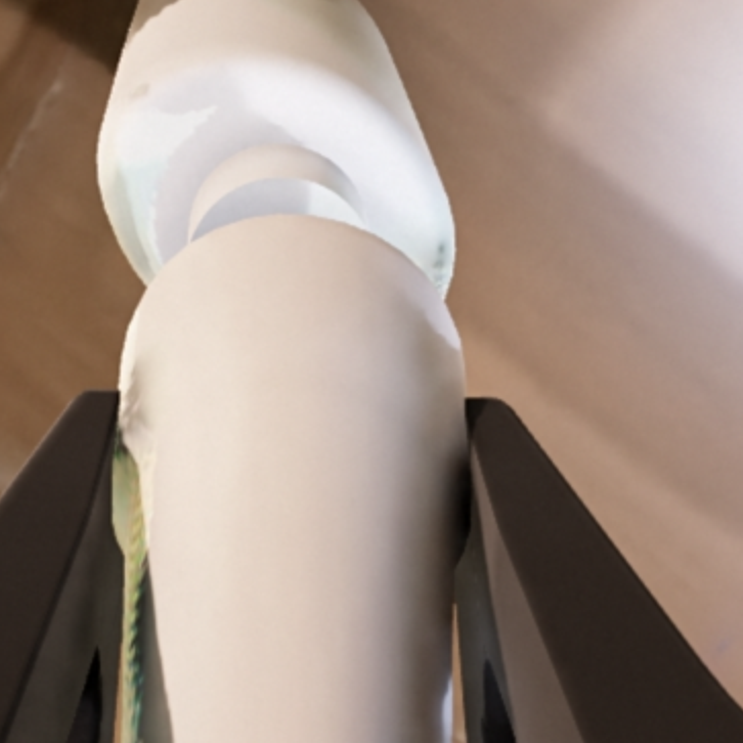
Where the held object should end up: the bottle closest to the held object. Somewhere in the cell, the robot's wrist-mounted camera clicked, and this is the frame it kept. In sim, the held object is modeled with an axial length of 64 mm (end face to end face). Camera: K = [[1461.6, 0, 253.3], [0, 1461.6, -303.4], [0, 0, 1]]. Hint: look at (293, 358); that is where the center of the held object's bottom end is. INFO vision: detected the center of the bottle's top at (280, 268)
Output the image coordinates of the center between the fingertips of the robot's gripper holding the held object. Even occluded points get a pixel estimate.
(290, 466)
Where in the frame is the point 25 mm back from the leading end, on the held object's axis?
(284, 651)
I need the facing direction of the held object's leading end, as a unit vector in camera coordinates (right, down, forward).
[0.05, -0.21, 0.98]
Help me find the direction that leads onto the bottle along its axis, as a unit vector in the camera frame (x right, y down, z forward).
[-0.01, -0.04, 1.00]
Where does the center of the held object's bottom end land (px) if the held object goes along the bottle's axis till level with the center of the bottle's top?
(286, 261)
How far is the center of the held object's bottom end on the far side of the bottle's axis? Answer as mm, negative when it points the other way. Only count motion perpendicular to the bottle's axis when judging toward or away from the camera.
-0.6
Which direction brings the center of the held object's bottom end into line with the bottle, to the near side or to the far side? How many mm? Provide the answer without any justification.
far side, 0.6 mm
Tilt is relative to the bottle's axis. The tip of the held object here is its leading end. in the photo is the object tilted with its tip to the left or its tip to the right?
right
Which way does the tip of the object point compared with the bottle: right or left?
Right
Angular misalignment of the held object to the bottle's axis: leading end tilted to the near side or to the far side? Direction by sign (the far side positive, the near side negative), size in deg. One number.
-9
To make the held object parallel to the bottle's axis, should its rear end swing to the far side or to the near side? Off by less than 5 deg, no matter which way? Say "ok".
near side
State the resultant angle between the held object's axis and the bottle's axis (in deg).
10 deg
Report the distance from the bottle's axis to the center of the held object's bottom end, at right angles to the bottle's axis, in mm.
0.8 mm
